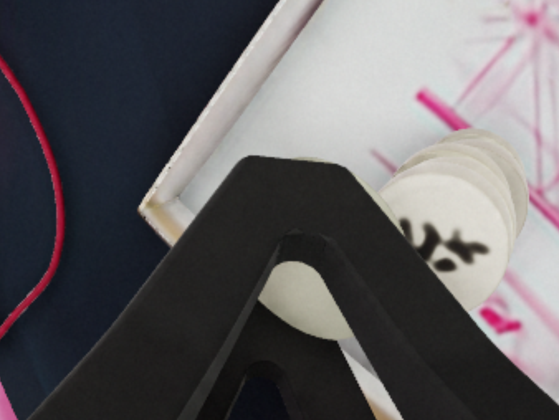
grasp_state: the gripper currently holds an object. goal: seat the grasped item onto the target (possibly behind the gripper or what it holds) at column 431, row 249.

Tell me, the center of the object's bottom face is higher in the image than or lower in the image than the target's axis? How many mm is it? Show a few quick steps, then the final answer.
Leading end at (333, 230), target at (431, 249)
Gap along the axis ≈ 13.2 mm
Pushed straight on, it lands at (356, 208)
Its miss has a component of 34.6 px up in the image
Scale that way ≈ 5.65 px/mm
Offset = 34.6 / 5.65 = 6.1 mm
Answer: Higher, 6.1 mm

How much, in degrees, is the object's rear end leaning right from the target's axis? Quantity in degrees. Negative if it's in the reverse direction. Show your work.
Leading end at (333, 230)
10 mm back along its center line: (294, 269)
If it were straight, that would be at (311, 251)
The difference has a component of 20.3 px left
At about 6.88 px/mm, that's 20.3 / 6.88 = 3.0 mm
Its rear end leans asin(3.0 / 10) = 17° that way, so its leading end points right
Answer: -17

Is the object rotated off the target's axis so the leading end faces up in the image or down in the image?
Up
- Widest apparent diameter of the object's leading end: 174 px
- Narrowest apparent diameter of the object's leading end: 110 px
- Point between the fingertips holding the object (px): (276, 233)
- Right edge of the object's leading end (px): (411, 256)
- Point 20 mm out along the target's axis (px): (409, 295)
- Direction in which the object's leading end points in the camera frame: [0.60, -0.42, 0.68]
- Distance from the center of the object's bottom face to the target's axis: 14.6 mm
